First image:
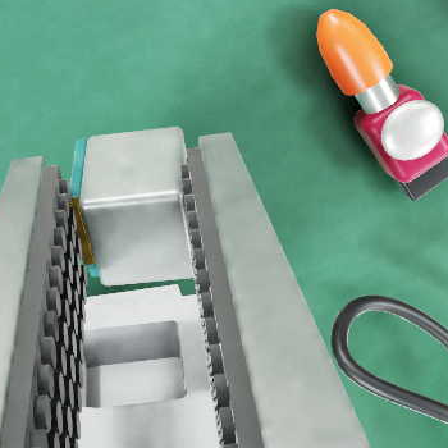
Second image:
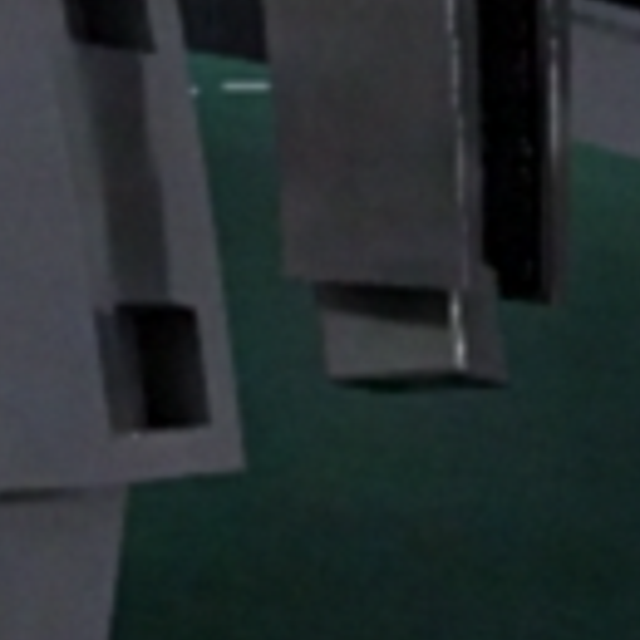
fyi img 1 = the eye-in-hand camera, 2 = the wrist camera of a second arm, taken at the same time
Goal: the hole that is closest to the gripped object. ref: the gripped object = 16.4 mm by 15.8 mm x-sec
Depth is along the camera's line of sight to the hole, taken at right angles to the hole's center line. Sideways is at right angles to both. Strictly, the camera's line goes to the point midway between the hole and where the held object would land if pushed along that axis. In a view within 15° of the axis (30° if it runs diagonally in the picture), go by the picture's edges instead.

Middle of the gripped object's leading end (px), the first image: (145, 247)
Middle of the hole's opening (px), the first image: (130, 362)
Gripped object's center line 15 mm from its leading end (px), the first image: (129, 174)
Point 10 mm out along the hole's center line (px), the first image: (124, 323)
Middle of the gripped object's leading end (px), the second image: (346, 329)
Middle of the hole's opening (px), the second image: (164, 367)
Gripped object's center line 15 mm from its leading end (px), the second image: (464, 320)
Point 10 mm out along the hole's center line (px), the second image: (230, 363)
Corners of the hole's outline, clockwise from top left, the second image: (112, 302), (196, 303), (212, 429), (131, 435)
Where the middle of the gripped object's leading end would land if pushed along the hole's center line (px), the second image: (138, 341)
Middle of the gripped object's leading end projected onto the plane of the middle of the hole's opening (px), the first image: (160, 375)

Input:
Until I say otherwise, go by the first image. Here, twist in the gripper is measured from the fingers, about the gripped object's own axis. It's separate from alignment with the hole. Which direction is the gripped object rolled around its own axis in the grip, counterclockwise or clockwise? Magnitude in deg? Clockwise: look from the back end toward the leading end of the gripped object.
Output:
Clockwise, 4.5°

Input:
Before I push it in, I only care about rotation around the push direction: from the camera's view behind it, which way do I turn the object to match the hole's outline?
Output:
Counterclockwise

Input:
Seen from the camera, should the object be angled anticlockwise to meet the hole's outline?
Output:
Yes

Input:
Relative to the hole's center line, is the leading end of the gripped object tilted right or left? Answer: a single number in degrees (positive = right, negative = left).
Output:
+4.3

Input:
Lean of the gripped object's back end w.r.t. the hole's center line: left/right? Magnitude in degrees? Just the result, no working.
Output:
Left, 4.3°

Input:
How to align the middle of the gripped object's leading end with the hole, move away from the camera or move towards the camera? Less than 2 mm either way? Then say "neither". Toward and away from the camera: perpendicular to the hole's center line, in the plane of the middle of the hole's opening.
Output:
Away

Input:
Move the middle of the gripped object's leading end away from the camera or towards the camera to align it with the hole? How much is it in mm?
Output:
Away, 4.0 mm

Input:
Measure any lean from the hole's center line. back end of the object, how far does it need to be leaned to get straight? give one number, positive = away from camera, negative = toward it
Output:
+3.9°

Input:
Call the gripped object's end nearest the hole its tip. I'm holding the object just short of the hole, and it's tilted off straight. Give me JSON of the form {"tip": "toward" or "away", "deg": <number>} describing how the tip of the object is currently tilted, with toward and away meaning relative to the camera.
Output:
{"tip": "away", "deg": 3.9}

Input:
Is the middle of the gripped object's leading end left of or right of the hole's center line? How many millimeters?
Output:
Right, 5.0 mm
